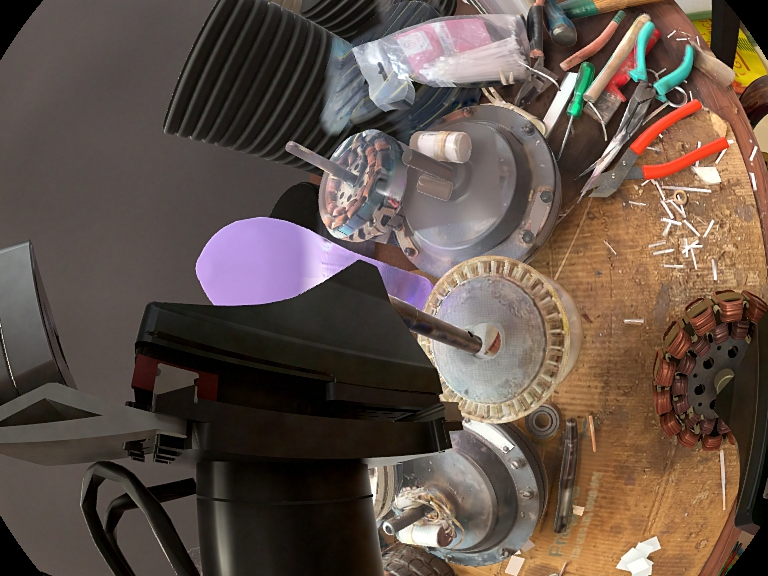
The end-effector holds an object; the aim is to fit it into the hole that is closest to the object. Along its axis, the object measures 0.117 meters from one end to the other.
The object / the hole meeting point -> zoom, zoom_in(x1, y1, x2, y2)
zoom_in(440, 290, 540, 390)
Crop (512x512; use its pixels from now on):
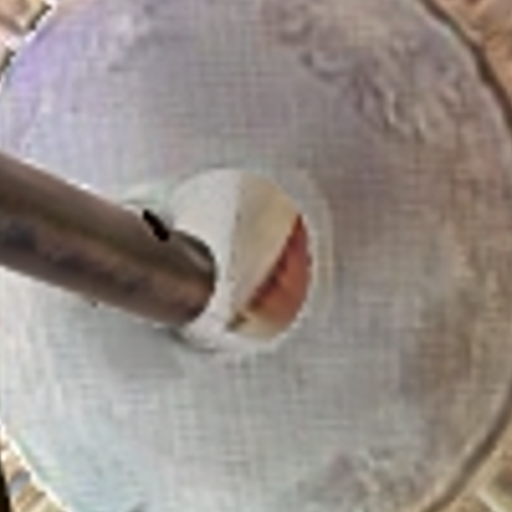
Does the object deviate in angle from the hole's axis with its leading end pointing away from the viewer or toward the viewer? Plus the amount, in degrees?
toward, 5.8°
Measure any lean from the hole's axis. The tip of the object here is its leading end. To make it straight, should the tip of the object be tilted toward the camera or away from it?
The tip should be tilted 5.8° away from the camera.
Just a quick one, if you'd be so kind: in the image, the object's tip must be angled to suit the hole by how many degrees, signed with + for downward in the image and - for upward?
-19.2°
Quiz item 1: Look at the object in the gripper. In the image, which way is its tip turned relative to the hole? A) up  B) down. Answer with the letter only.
B
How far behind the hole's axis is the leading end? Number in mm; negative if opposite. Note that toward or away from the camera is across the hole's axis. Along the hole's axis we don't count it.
6.2
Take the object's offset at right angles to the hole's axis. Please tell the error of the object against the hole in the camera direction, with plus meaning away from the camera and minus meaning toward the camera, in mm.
+6.2 mm
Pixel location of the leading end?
(179, 282)
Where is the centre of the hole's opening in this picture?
(225, 261)
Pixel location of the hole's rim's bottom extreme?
(240, 355)
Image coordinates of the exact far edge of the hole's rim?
(144, 276)
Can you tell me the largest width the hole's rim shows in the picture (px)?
189 px
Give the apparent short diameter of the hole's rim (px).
167 px
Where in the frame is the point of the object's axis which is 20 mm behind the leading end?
(96, 248)
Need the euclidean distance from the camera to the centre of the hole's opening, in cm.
23.2 cm
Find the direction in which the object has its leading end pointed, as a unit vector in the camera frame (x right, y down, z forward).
[0.77, 0.36, 0.53]
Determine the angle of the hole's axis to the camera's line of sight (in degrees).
26.1°
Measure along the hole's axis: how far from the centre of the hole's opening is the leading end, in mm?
3.6 mm
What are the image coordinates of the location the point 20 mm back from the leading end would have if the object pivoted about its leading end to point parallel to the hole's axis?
(111, 294)
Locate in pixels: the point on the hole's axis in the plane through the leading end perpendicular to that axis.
(215, 263)
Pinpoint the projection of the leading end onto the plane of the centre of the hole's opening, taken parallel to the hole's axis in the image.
(190, 280)
